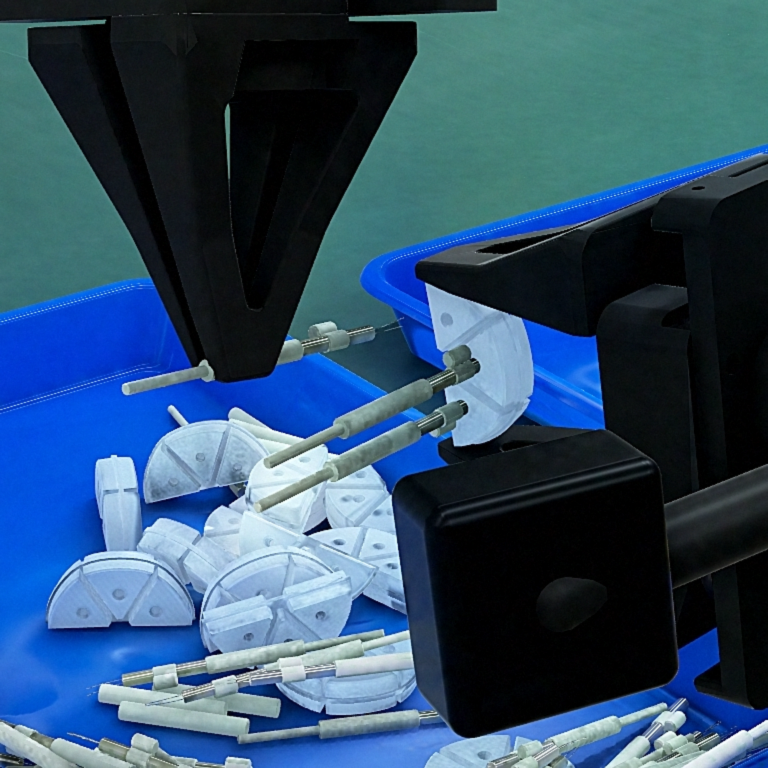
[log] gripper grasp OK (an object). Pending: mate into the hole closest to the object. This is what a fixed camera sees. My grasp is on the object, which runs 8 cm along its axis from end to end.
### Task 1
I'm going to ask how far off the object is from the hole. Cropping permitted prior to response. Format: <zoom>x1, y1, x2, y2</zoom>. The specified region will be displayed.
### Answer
<zoom>310, 220, 530, 440</zoom>
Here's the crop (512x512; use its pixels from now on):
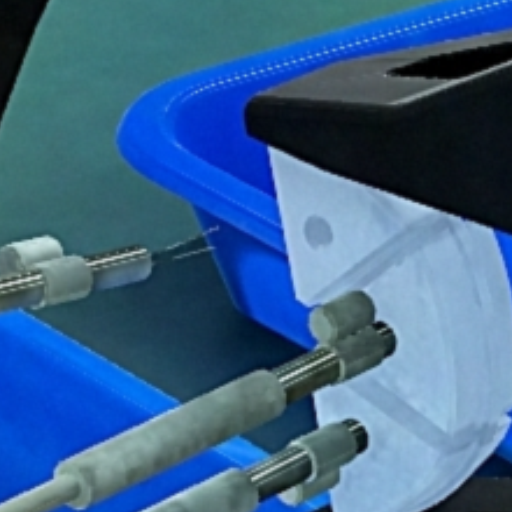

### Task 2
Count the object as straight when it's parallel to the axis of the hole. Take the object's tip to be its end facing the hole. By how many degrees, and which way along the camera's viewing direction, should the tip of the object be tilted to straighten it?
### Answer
3.1° toward the camera

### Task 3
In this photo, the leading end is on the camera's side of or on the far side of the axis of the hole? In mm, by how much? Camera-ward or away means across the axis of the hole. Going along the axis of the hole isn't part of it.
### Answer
Far side, 13.3 mm

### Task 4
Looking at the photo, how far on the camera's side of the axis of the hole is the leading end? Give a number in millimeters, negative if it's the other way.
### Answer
-13.3

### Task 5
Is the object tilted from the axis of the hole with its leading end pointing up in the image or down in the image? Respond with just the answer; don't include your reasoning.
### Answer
Down

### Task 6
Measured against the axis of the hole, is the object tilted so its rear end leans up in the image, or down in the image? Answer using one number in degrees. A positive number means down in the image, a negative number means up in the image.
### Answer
-7.2

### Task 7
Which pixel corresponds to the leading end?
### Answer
(216,237)

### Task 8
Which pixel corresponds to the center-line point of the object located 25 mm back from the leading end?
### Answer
(31,280)

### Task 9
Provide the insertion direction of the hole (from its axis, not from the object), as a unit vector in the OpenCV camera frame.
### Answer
[0.68, -0.31, 0.67]

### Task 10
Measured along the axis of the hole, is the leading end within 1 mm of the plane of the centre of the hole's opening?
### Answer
Yes

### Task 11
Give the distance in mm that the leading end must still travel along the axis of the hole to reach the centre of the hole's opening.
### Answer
0.1 mm

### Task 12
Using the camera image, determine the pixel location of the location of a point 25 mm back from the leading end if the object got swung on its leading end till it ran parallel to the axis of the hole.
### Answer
(34,316)

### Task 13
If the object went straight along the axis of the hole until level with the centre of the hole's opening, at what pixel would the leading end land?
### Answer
(217,237)
